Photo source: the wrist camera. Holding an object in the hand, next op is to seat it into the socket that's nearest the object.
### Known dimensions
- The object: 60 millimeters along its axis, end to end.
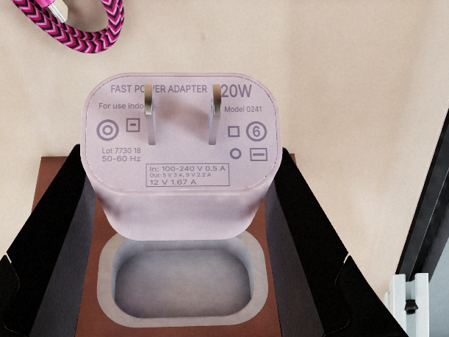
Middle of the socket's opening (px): [182, 272]
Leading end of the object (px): [180, 192]
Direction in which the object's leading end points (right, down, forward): [-0.05, 0.27, 0.96]
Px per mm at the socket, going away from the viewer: 2.5
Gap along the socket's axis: 39.8 mm
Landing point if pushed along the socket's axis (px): [181, 267]
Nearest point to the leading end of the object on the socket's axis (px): [182, 197]

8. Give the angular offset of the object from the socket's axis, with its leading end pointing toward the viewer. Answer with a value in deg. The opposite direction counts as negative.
-23

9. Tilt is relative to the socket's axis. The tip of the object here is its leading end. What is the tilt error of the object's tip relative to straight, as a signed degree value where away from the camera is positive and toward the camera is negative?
+23°

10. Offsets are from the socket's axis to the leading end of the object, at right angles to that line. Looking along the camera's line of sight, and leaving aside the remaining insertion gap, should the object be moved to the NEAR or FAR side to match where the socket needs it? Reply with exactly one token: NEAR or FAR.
NEAR

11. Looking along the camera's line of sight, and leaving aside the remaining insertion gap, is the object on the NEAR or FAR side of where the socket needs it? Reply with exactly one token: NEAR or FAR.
FAR
